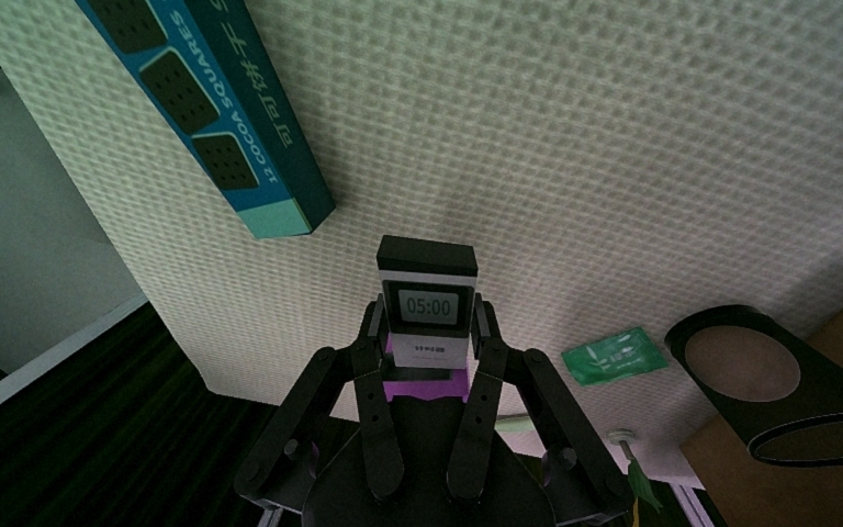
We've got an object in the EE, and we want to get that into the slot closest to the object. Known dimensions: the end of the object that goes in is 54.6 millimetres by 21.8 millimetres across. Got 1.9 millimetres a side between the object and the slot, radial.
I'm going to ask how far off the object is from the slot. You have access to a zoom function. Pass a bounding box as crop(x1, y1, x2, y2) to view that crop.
crop(310, 180, 550, 420)
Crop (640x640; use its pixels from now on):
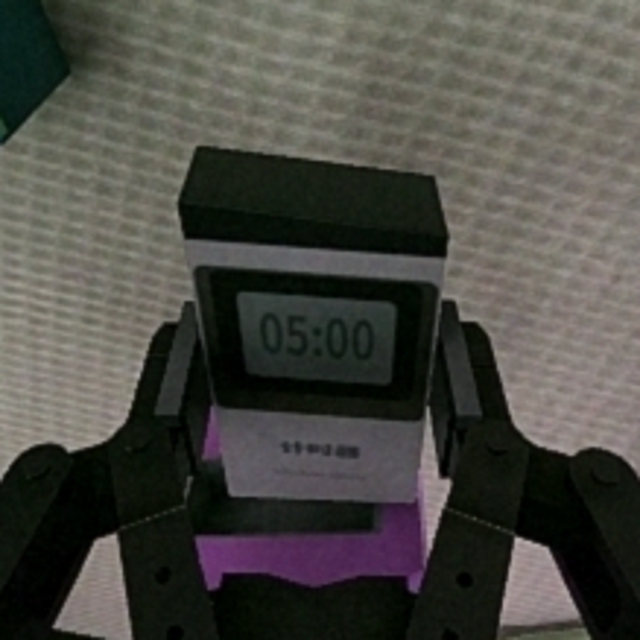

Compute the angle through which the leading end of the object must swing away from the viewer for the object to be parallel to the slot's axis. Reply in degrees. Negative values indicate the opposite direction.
-6

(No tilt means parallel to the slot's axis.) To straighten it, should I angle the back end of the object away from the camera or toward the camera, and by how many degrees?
Away from the camera, 6 degrees

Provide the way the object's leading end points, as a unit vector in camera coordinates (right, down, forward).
[0.00, 0.80, 0.60]

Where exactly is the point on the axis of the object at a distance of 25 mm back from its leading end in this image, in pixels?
x=324, y=414

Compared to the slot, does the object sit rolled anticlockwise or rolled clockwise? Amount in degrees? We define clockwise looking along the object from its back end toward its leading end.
2 deg anticlockwise

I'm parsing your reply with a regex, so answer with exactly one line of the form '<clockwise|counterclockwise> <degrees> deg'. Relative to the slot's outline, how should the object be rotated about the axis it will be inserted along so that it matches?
clockwise 2 deg

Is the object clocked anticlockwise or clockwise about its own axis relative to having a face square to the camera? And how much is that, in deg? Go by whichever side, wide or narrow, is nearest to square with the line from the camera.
1 deg anticlockwise

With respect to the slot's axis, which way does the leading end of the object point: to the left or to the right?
left

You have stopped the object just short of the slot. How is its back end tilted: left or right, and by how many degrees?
Right, 10°

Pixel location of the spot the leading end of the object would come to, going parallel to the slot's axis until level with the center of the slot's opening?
x=325, y=478

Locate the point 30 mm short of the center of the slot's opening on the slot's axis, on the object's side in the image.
x=254, y=430

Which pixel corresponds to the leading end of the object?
x=322, y=466

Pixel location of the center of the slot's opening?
x=277, y=492
